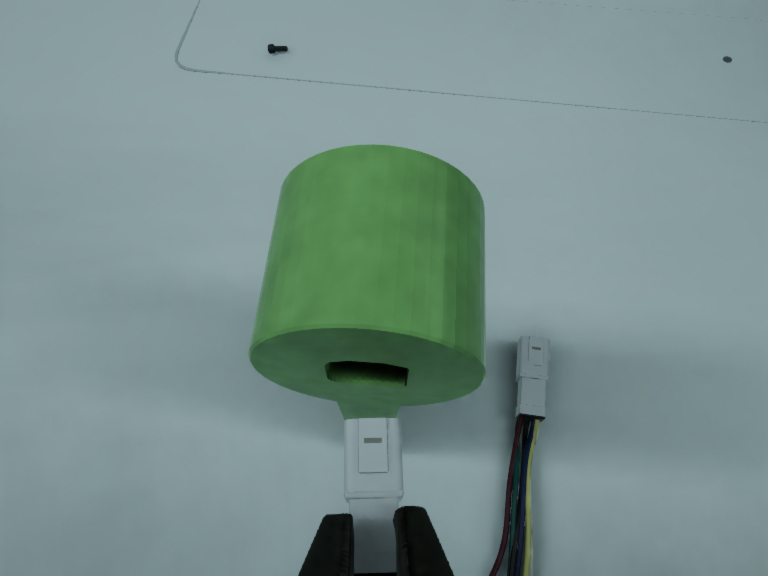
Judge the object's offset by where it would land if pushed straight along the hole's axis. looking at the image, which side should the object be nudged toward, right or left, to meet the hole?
left

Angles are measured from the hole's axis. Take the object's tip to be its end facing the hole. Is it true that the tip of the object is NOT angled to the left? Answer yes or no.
no

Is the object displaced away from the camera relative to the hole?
Yes

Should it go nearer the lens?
Yes

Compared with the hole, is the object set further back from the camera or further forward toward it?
Further back
